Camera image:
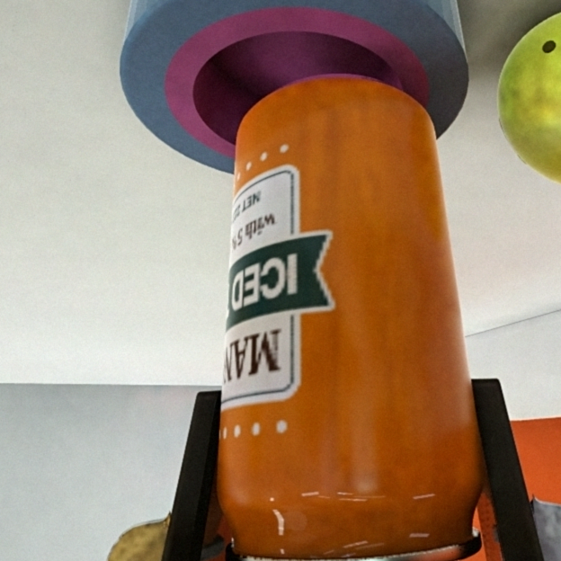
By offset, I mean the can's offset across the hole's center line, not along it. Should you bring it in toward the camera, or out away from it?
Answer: In toward the camera

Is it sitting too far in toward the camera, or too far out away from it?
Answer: Too far out away from it

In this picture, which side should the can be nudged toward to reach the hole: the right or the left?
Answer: It should be nudged toward the left.
